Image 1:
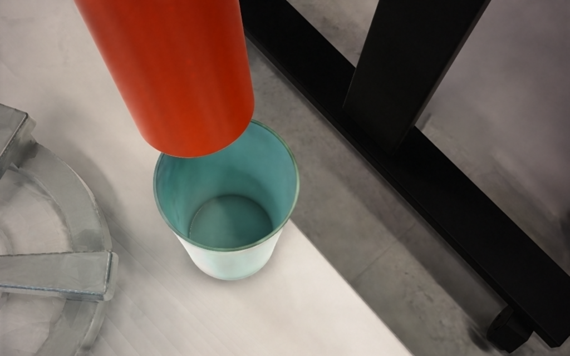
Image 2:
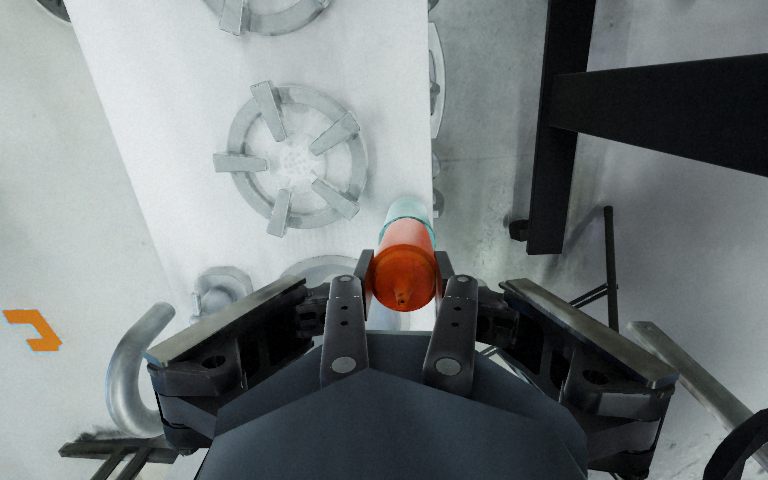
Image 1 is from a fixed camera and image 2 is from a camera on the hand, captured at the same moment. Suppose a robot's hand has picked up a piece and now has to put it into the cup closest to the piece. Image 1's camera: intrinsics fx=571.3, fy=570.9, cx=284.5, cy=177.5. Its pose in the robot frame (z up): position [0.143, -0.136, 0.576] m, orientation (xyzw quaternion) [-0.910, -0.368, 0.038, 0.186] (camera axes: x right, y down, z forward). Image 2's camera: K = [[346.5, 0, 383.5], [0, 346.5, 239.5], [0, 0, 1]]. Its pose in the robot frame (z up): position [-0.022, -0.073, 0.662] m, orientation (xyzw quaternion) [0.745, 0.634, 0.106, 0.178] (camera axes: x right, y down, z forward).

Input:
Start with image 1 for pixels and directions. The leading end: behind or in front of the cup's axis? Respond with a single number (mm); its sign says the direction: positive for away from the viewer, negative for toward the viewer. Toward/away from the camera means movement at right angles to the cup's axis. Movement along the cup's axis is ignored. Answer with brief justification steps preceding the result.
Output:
Image 1: leading end at (195, 108), cup at (227, 179)
Image 2: leading end at (406, 240), cup at (406, 243)
Let g be the gap along the axis, d the offset away from image 1's camera, and s the offset to the right in image 1
s ≈ -6.8 mm
In image 1 it looks 20.9 mm out along the axis: 0.36 g + 0.93 d + 0.05 s = 20.9
In image 2 it looks -2.0 mm out along the axis: 0.41 g - 0.8 d + 0.43 s = -2.0
Solving: g = 26.7 mm, d = 12.5 mm
Answer: +12.5
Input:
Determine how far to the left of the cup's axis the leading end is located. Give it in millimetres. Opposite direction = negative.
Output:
+6.8
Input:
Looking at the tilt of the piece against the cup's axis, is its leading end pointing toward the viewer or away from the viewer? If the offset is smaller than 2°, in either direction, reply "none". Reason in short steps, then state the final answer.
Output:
If it were straight, the piece would be seen about 29° from end-on
It's seen about 39° from end-on
Its back end leans 39 - 29 = 10° away from the viewer, so its leading end points toward the viewer
Answer: toward
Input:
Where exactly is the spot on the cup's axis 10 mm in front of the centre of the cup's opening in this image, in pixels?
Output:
(226, 167)
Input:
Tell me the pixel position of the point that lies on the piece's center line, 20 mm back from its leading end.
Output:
(180, 61)
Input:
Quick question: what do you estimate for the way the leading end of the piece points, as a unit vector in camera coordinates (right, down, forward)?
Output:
[0.06, 0.50, 0.87]
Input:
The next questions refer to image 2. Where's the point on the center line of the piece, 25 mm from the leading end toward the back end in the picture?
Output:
(406, 249)
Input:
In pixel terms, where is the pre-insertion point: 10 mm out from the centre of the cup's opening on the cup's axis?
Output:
(406, 248)
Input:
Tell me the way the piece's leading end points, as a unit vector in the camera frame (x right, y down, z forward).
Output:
[0.08, -0.22, 0.97]
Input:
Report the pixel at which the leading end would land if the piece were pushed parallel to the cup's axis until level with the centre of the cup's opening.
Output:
(406, 227)
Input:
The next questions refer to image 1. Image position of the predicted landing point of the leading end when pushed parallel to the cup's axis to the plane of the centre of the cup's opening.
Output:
(201, 147)
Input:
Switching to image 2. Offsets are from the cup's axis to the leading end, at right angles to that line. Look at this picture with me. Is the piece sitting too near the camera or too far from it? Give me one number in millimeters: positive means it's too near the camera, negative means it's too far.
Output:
+14.1 mm
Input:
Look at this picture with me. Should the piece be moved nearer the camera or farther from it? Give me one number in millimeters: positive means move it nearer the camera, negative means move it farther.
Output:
-14.1 mm
